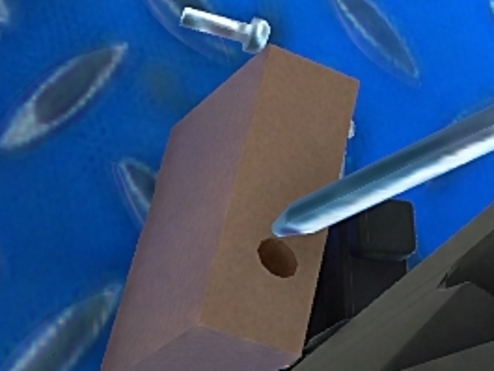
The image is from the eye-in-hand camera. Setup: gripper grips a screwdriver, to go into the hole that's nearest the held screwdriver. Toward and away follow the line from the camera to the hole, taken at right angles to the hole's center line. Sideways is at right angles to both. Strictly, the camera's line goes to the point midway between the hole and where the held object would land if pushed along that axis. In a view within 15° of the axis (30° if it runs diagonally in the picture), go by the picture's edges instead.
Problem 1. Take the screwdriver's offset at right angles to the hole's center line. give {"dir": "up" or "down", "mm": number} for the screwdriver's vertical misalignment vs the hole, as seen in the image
{"dir": "up", "mm": 3.7}
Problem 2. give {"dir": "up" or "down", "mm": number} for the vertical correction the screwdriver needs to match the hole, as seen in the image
{"dir": "down", "mm": 3.7}
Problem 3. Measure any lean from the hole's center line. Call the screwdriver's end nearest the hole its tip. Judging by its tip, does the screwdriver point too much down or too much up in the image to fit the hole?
up
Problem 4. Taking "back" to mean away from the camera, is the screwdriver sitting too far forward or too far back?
too far forward
